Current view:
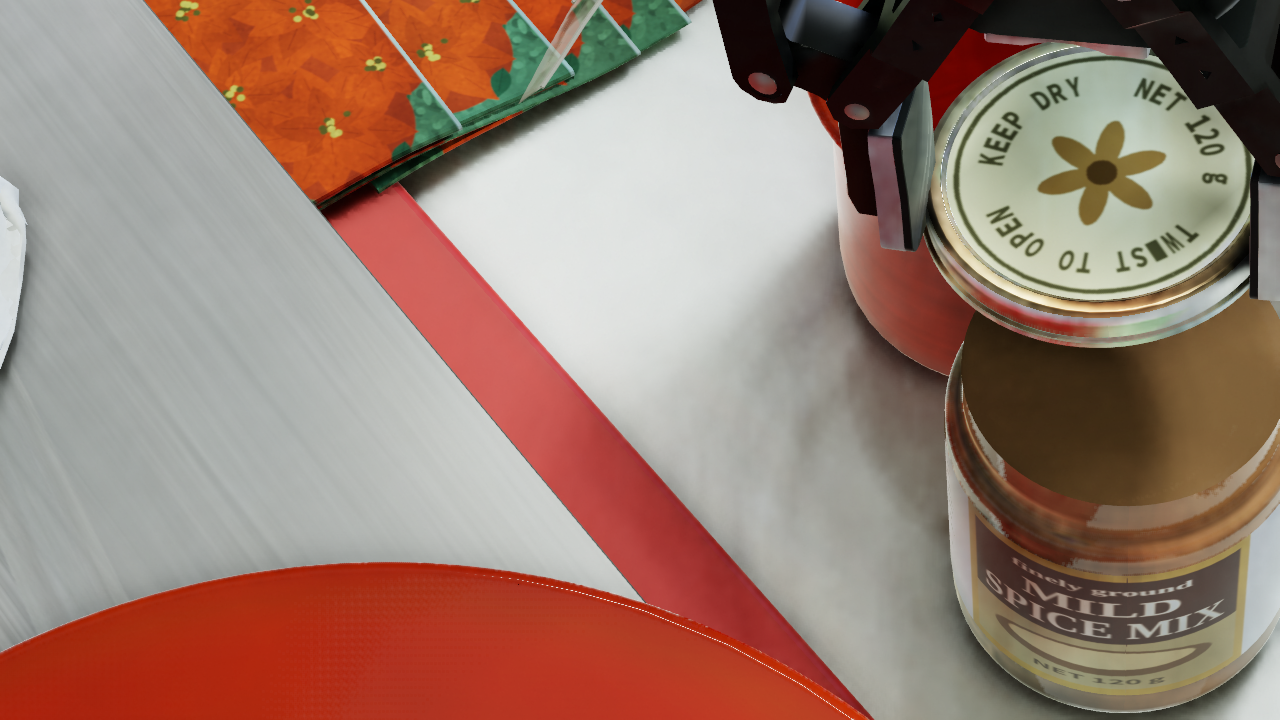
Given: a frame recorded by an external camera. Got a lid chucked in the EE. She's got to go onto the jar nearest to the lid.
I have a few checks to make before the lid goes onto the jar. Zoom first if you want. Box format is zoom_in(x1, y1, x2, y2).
zoom_in(630, 0, 1280, 650)
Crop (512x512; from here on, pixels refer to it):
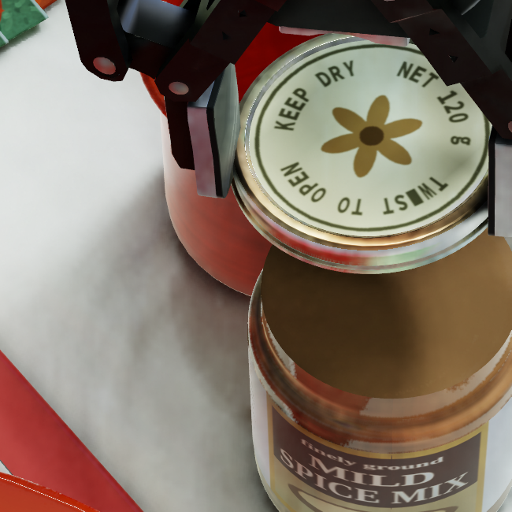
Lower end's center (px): [373, 155]
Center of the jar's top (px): [390, 287]
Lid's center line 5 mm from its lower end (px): [372, 143]
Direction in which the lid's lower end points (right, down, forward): [0.14, 0.56, 0.82]
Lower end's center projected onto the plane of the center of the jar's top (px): [372, 222]
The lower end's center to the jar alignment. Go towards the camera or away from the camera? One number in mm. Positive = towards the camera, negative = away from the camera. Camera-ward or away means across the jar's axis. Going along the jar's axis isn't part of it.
20.0
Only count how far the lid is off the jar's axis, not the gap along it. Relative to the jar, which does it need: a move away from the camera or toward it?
toward
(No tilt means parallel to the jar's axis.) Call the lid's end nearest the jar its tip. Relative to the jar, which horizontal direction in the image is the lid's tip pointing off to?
Right
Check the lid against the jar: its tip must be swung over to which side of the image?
Left
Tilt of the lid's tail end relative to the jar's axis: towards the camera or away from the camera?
Away
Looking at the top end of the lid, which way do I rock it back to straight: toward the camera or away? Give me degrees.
Toward the camera, 2°
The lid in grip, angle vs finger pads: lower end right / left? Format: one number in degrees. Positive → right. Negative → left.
0
